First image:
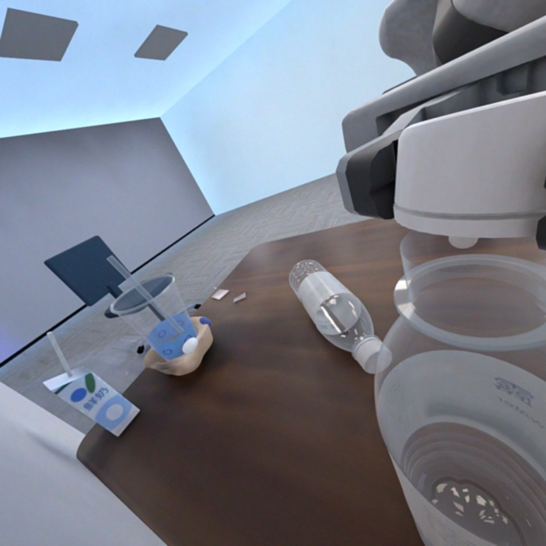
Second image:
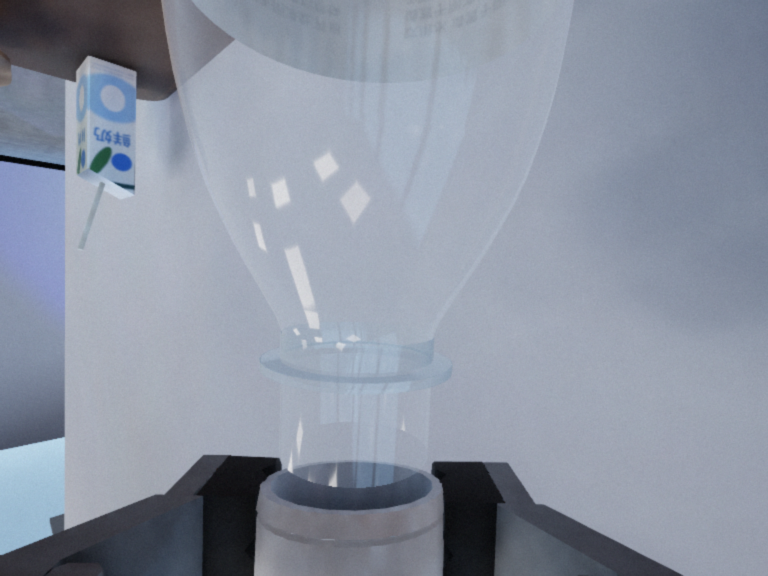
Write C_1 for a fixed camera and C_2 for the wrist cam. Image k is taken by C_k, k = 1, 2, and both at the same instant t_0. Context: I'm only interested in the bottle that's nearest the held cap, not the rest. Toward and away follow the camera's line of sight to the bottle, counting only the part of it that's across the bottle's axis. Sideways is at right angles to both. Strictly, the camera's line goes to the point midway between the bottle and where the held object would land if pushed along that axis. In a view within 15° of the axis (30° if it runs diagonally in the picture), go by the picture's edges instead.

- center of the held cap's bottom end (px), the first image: (479, 211)
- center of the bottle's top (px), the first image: (469, 289)
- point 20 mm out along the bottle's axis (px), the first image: (468, 213)
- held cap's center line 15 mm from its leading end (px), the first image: (495, 127)
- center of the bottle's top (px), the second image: (357, 368)
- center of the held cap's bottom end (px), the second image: (352, 481)
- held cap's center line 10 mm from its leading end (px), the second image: (350, 545)
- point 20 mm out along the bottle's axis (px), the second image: (353, 478)
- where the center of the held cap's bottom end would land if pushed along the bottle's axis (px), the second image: (356, 372)
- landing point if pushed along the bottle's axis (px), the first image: (478, 283)
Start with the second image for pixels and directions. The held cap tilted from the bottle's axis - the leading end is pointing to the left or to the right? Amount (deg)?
0°
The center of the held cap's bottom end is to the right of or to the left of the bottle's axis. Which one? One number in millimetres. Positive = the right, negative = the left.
-0.1
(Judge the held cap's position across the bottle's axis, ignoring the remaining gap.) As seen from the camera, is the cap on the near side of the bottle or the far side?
near
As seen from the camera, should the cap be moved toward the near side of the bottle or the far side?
far
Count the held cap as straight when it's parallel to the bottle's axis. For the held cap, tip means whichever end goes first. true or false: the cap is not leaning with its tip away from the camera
false
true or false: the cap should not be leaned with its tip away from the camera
true
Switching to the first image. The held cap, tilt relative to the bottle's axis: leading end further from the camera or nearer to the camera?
nearer
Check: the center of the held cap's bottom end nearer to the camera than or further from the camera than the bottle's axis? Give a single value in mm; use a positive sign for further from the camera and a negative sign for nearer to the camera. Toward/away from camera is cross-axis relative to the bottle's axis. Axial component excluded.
2.1
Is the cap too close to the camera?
No.
